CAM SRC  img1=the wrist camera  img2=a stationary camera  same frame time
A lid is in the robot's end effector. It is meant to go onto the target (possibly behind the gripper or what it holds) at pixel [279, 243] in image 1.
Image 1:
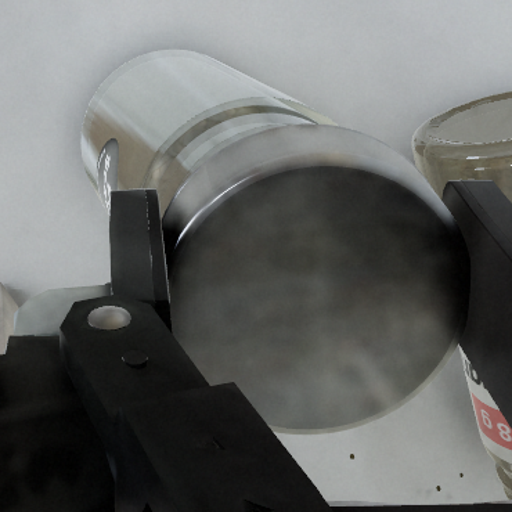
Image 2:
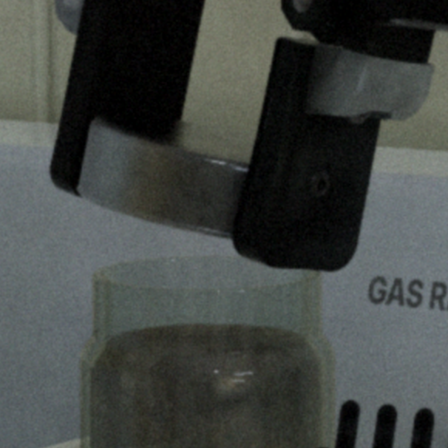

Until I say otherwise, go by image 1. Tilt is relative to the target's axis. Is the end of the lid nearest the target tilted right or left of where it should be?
right

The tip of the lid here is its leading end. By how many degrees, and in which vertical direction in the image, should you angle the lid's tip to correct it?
9° down

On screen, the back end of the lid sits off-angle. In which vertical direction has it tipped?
Down

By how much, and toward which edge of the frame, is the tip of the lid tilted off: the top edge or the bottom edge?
9° toward the top edge
